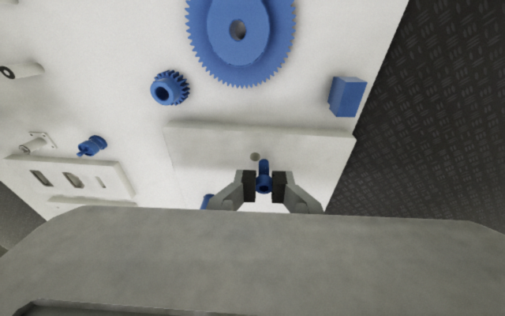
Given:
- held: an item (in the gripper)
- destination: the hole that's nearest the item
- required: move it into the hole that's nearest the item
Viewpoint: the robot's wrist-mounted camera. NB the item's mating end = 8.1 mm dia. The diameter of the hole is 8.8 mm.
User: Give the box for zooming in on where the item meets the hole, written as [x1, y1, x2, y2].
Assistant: [210, 130, 310, 230]
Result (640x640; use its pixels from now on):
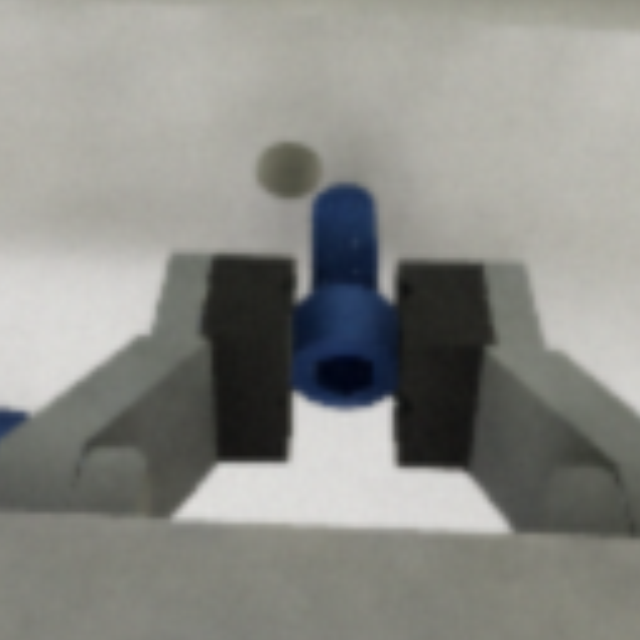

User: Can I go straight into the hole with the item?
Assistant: No. Tilt the item's rear end 5° towards the camera, pivoting on its leading end. Shift the item 7 mm left and 1 mm towards the camera. Then guide it straight in.
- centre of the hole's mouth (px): (289, 171)
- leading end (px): (344, 204)
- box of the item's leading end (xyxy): [311, 180, 376, 228]
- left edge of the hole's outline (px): (255, 169)
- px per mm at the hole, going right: 7.6
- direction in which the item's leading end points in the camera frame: [0.05, -0.65, 0.76]
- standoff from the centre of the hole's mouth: 5 mm
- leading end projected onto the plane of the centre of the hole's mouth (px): (344, 182)
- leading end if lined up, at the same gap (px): (287, 193)
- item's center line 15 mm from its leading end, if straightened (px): (342, 282)
